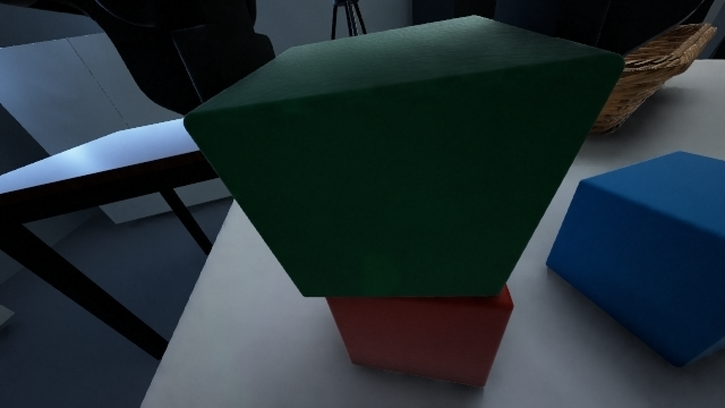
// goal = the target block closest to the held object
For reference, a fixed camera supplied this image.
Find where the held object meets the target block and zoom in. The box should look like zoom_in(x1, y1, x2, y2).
zoom_in(160, 18, 550, 408)
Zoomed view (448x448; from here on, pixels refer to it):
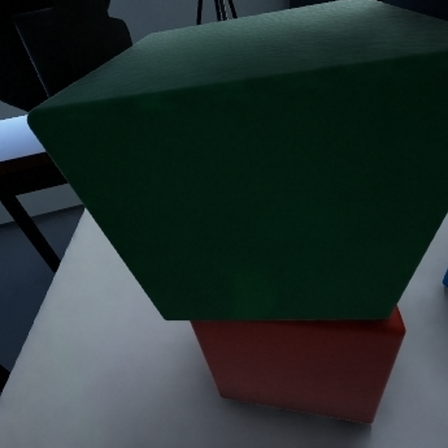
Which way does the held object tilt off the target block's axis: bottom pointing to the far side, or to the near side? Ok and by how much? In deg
8.9° to the far side
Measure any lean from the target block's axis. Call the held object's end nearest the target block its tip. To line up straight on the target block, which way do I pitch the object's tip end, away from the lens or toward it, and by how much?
Toward the lens, 8.9°
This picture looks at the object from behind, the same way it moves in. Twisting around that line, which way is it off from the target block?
Counterclockwise.
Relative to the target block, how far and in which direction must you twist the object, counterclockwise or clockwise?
Twist it 7.1° clockwise.
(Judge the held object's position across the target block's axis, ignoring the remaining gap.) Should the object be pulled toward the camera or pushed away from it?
pushed
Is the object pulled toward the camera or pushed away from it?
pulled
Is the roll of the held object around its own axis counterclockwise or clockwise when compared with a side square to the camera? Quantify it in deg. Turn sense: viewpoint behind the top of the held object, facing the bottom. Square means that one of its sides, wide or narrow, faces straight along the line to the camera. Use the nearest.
1.9° clockwise
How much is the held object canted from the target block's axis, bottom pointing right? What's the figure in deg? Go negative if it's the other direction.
-0.9
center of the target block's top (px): [288, 246]
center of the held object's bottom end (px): [266, 239]
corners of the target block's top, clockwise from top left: [226, 203], [362, 201], [410, 333], [182, 311]
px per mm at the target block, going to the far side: 2.2
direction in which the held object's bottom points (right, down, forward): [0.15, 0.73, 0.67]
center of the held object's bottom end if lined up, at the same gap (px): [287, 235]
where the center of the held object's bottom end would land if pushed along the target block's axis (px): [267, 251]
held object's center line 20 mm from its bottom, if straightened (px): [260, 177]
